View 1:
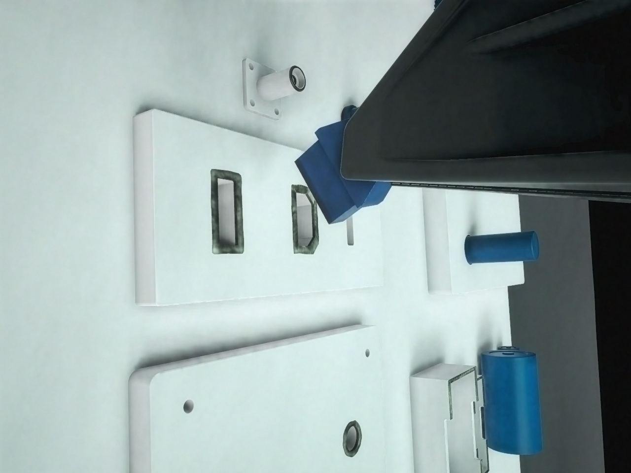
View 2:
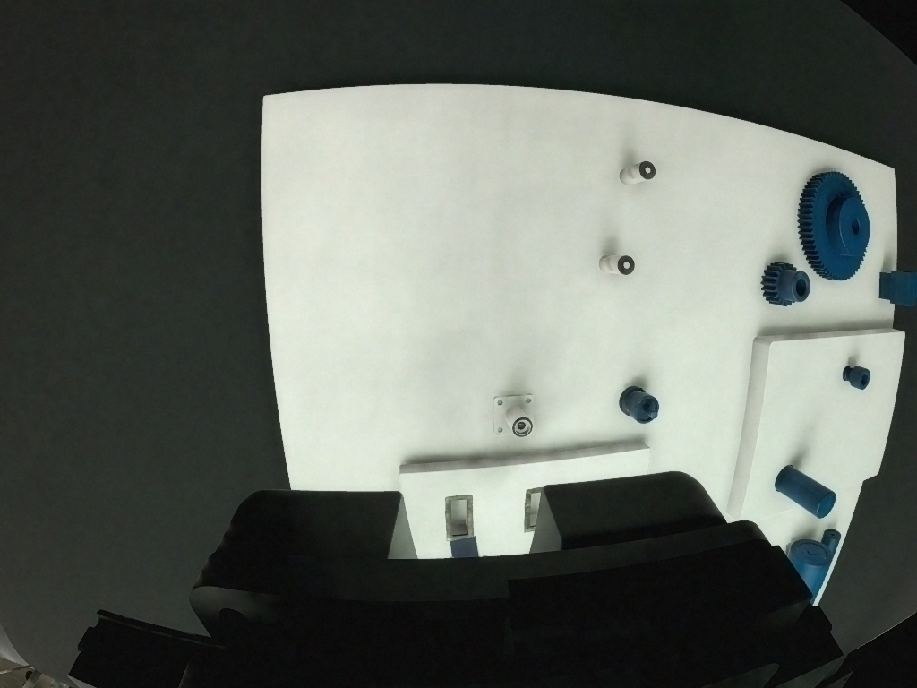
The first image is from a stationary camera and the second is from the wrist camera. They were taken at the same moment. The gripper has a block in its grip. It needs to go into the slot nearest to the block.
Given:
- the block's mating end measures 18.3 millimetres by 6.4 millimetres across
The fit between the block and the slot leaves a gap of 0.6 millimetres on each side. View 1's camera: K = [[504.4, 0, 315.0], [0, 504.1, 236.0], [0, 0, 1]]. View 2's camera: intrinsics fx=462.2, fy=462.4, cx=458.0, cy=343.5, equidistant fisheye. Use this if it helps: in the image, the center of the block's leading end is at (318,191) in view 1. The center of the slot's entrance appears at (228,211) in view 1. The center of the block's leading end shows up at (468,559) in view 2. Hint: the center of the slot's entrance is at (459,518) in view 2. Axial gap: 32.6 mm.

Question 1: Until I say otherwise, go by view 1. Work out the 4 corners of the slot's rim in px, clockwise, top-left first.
(217,176), (236,180), (238,245), (219,245)

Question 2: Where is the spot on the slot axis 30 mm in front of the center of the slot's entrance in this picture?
(312,199)

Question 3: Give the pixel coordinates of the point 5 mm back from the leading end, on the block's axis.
(332,180)

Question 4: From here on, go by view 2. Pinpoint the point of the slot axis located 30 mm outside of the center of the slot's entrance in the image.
(469,558)

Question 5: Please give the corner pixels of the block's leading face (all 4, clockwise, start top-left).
(455,538), (471,535), (482,579), (465,582)

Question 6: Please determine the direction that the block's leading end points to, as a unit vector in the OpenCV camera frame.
[0.01, 0.23, 0.97]

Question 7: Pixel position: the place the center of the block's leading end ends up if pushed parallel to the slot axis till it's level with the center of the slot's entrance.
(458,515)

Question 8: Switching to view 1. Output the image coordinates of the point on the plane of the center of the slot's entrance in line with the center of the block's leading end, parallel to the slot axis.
(226,206)

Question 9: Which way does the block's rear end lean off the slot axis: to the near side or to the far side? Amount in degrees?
near side, 2°

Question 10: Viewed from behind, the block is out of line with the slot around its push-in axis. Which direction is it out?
Counterclockwise
